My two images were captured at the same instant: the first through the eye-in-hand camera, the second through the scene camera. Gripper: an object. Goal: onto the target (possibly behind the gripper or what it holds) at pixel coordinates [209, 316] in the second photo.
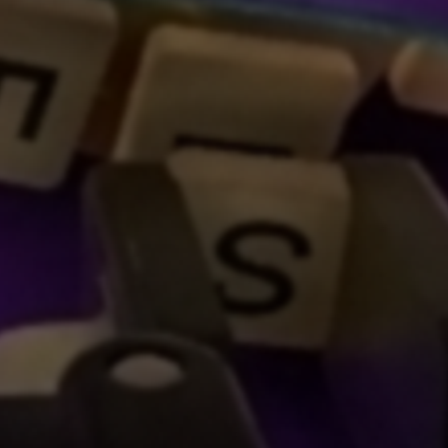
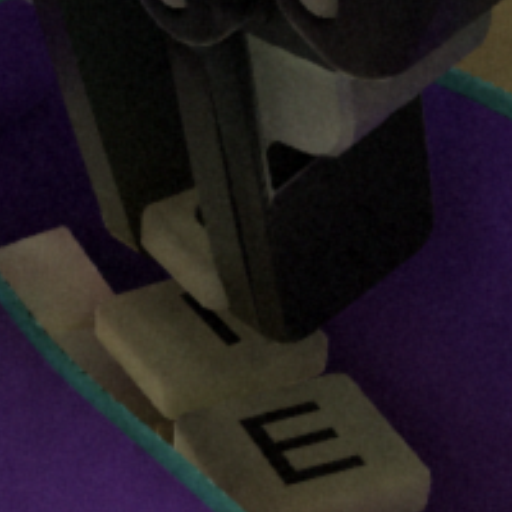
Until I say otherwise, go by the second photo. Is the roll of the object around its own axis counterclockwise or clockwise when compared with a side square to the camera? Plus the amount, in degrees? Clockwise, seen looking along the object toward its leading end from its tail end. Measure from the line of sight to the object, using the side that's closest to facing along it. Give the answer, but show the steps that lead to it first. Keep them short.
Across its leading end, its midline runs from [165, 272] to [324, 231]
Square to the camera, that would run from [155, 247] to [337, 255]
So it's rolled about 32° counterclockwise
Answer: counterclockwise, 32 degrees
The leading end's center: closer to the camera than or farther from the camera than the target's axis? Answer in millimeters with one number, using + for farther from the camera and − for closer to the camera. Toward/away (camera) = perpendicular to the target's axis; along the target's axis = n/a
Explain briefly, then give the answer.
The second photo: leading end at [245, 251], target at [209, 316]
The first photo: leading end at [248, 233], target at [233, 149]
Let g be the gap along the axis, d the offset away from the second photo's camera, and s the offset to the right in the second photo
s ≈ 3.5 mm
In the second photo it looks 6.7 mm out along the axis: 0.83 g + 0.56 d - 0.01 s = 6.7
In the first photo it looks -0.5 mm across the axis (right is positive): 0.56 d - 0.83 s = -0.5
Solving: g = 5.2 mm, d = 4.3 mm
Answer: 4.3
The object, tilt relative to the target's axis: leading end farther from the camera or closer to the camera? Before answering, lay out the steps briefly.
Leading end at [245, 251]
10 mm back along its center line: [254, 164]
If it were straight, that would be at [249, 166]
The difference has a component of 2.0 px farther from the camera
At about 5.01 px/mm, that's 2.0 / 5.01 = 0.4 mm
Its tail end leans asin(0.4 / 10) = 2° that way, so its leading end points closer to the camera
Answer: closer
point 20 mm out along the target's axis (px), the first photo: [270, 297]
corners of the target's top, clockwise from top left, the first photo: [157, 49], [366, 77], [304, 242], [107, 217]
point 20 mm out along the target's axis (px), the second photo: [214, 145]
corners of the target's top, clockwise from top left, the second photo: [90, 298], [245, 250], [335, 335], [169, 389]
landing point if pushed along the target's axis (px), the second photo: [243, 294]
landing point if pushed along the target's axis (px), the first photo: [239, 196]
